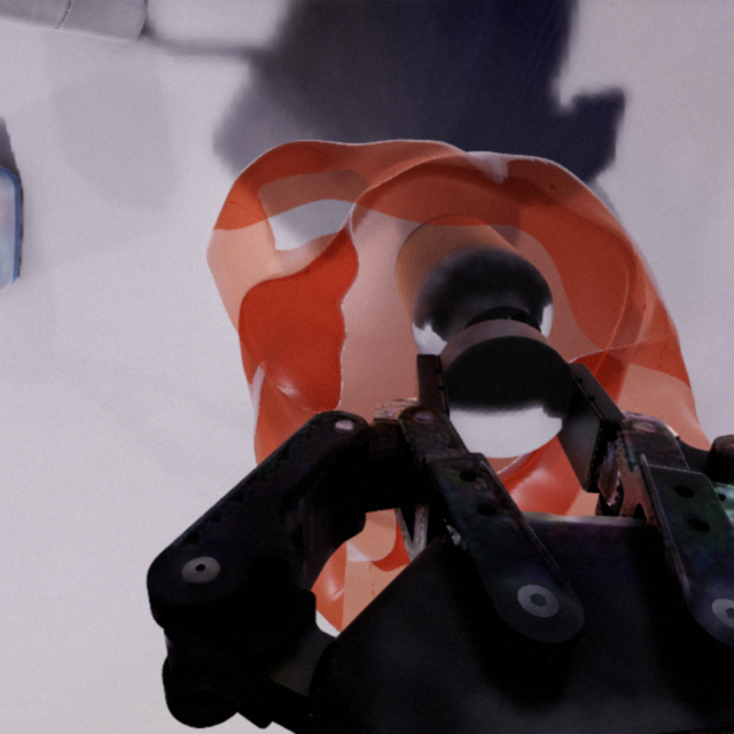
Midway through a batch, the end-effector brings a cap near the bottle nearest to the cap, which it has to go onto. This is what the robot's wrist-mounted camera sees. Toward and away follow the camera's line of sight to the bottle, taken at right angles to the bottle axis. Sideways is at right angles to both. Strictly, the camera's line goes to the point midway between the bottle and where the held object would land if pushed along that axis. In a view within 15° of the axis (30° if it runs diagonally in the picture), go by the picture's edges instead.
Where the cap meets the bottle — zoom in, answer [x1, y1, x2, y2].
[400, 230, 680, 510]
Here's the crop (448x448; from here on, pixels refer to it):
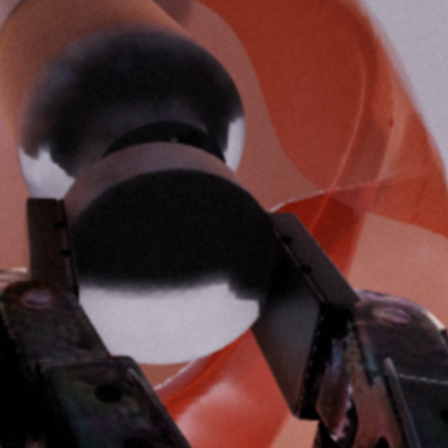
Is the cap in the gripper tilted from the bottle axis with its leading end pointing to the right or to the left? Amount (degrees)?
right, 2.6°
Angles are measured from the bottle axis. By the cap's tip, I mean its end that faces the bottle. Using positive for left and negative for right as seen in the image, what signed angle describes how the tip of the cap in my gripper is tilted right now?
-2.6°
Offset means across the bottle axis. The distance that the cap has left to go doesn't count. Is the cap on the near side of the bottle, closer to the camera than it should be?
Yes
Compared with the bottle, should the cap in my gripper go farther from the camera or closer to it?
It should go farther from the camera.
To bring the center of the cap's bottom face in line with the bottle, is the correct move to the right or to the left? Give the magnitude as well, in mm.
right, 6 mm
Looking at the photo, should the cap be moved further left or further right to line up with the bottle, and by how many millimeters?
Further right, 6 mm
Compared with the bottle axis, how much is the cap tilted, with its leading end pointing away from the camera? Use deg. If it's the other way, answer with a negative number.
7.1
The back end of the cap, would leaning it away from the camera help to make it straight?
Yes
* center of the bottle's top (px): (158, 186)
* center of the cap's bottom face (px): (153, 238)
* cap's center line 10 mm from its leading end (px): (162, 261)
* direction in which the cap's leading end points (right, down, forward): [0.04, -0.39, 0.92]
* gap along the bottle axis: 26 mm
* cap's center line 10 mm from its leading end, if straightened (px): (168, 265)
